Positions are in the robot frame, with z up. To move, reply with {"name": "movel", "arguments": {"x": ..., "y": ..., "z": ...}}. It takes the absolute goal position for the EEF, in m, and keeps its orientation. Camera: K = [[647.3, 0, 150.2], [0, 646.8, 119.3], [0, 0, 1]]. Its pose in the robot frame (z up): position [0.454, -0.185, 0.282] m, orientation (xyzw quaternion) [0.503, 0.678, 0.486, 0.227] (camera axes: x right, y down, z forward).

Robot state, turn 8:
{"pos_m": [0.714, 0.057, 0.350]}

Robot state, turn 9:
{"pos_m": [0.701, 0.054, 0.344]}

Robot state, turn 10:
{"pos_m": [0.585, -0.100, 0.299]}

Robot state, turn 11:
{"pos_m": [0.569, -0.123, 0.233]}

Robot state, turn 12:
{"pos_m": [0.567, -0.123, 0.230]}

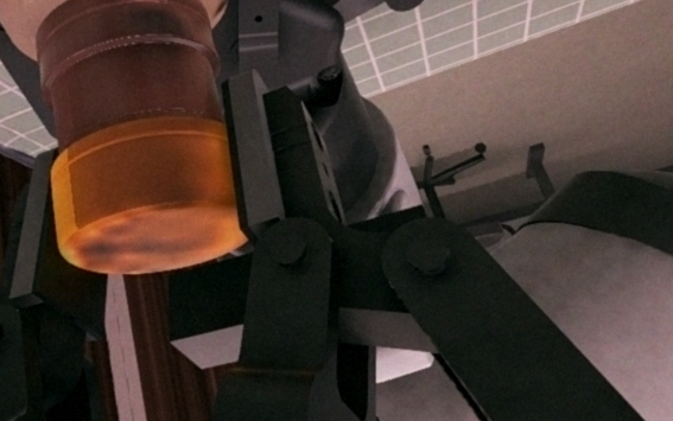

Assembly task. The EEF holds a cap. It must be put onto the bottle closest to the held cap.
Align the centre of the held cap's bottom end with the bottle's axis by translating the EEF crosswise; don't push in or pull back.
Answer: {"name": "movel", "arguments": {"x": 0.567, "y": -0.123, "z": 0.230}}

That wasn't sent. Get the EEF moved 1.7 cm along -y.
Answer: {"name": "movel", "arguments": {"x": 0.567, "y": -0.140, "z": 0.230}}
